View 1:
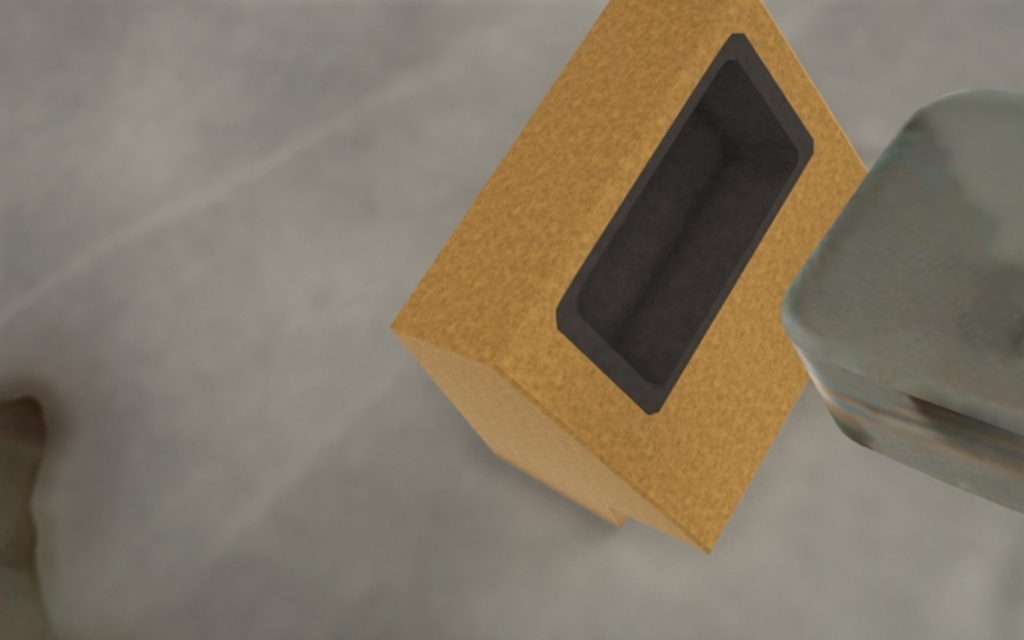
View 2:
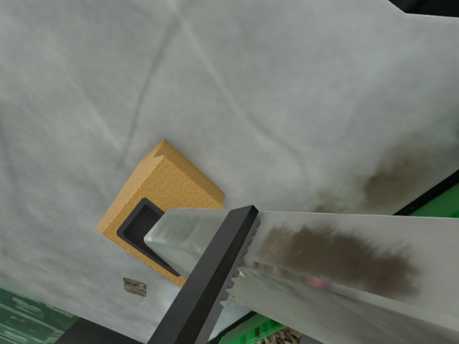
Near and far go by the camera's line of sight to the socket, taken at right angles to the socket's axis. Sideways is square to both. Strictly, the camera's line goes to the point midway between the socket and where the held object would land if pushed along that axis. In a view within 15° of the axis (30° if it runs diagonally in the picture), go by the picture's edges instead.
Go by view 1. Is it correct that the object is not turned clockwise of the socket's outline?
No

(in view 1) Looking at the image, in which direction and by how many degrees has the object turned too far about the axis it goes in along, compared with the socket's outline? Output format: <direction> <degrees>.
clockwise 6

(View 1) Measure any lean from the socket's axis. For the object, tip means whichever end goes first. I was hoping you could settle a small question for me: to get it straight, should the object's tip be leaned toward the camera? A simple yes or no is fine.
No

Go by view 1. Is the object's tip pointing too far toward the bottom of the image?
No
